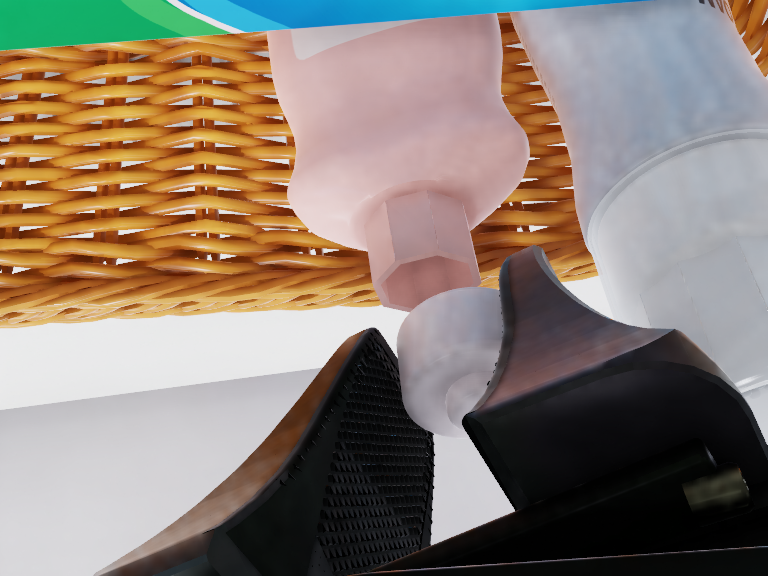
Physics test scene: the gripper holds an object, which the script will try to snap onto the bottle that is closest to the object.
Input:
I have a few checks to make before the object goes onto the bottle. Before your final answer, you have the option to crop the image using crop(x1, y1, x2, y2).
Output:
crop(250, 140, 560, 450)
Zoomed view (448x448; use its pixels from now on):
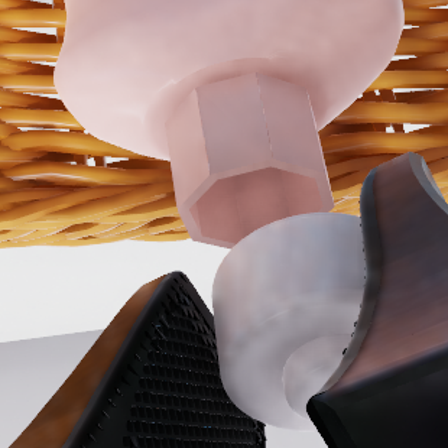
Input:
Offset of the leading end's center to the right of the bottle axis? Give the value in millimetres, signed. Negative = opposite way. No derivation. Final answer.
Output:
+5.0
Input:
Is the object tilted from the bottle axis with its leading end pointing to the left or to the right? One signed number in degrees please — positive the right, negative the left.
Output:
+0.8
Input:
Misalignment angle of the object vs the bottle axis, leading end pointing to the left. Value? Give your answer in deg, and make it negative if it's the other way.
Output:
-0.8
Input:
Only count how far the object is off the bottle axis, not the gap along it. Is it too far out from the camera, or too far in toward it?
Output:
Too far out from the camera, 6.1 mm.
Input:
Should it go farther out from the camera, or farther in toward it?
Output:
Farther in toward the camera, 6.1 mm.
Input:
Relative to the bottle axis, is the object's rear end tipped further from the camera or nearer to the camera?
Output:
Nearer
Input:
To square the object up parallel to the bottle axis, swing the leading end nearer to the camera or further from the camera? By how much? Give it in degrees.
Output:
12.9 degrees nearer
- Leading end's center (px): (311, 280)
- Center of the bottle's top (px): (256, 207)
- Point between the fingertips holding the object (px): (314, 289)
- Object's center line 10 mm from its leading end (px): (323, 341)
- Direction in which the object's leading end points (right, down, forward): [-0.07, -0.69, 0.72]
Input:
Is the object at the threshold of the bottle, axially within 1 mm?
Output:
No
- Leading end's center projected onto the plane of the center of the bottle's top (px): (299, 225)
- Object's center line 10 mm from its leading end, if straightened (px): (325, 351)
